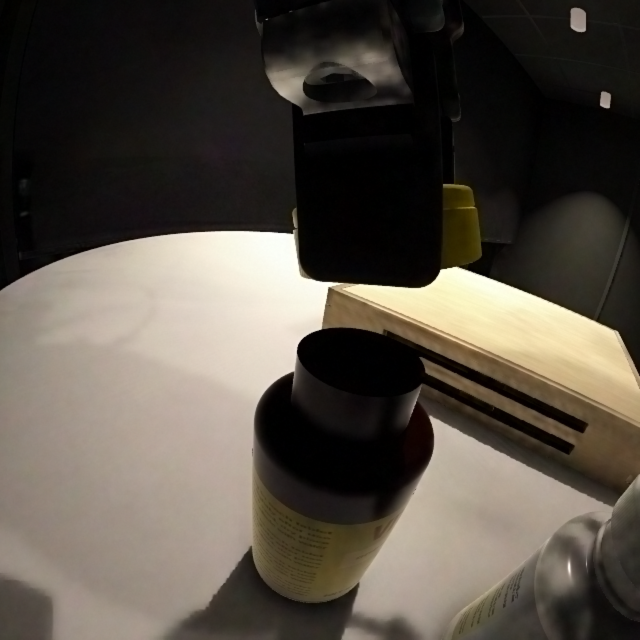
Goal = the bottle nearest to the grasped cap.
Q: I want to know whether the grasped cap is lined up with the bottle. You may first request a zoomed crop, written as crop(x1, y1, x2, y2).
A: crop(200, 170, 540, 510)
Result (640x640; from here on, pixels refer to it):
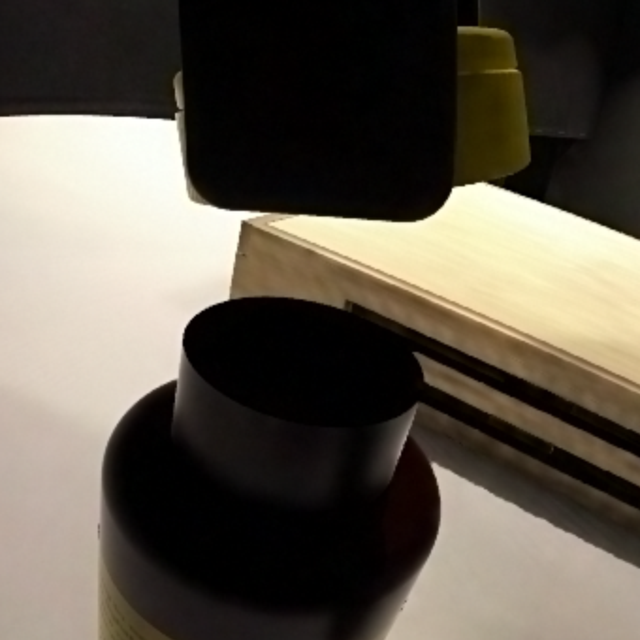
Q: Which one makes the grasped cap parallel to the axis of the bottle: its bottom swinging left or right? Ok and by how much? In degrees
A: 18° left
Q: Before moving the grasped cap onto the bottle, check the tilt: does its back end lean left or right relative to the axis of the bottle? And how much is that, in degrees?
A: 18° left
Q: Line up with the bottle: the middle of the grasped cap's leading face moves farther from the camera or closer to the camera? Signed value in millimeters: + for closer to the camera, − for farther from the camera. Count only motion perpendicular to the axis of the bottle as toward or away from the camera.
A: +1.0
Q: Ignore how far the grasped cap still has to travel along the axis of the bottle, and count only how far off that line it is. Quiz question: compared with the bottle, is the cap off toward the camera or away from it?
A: Away from it
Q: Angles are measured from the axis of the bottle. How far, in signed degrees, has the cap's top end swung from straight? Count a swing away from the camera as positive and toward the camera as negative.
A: +5°
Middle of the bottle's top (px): (305, 351)
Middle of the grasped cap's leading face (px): (358, 172)
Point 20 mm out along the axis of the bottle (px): (338, 205)
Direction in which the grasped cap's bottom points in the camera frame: [0.15, 0.95, 0.27]
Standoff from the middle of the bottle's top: 24.1 mm
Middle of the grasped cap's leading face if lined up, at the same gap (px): (345, 171)
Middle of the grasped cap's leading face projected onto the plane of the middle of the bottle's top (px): (318, 351)
